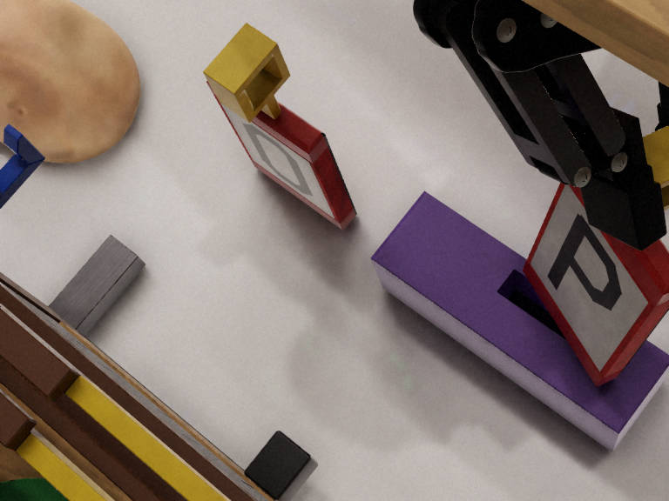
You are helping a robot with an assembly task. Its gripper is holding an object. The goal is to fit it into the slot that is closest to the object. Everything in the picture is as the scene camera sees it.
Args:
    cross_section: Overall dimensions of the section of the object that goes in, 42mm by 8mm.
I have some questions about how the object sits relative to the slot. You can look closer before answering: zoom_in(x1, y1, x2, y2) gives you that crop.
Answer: zoom_in(269, 30, 669, 430)
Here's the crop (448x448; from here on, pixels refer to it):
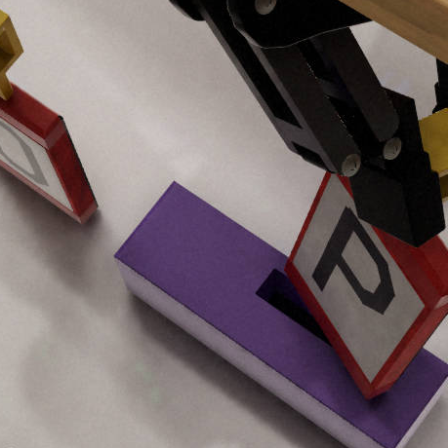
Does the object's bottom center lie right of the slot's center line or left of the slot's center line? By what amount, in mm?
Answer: right, 1.6 mm
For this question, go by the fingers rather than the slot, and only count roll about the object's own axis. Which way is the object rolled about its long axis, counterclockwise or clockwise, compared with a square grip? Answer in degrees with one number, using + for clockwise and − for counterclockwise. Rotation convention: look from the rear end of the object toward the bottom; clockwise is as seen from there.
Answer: 8
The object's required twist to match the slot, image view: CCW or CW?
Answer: CCW
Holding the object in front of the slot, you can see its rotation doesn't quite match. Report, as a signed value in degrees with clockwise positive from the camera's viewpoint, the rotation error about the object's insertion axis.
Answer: +24 degrees
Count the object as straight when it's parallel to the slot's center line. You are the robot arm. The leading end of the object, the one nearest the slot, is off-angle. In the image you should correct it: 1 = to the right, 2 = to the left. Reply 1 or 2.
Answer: 1
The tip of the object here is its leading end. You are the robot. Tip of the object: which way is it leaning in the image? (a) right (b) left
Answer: b
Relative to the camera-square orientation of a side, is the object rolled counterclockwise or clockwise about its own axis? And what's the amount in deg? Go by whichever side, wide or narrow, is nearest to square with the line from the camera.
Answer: clockwise, 31°
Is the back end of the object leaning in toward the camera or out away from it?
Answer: away
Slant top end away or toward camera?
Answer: toward
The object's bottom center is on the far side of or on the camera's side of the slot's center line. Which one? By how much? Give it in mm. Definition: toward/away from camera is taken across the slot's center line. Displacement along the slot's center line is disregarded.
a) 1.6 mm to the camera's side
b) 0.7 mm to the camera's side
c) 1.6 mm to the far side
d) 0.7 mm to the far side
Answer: a
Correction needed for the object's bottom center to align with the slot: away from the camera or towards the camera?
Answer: away
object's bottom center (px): [336, 328]
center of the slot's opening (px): [330, 325]
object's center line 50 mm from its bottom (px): [383, 245]
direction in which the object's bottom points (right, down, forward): [-0.04, 0.44, 0.90]
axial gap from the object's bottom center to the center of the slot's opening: 3.4 mm
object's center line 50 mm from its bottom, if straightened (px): [341, 269]
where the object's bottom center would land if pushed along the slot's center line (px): [335, 331]
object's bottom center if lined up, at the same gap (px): [330, 322]
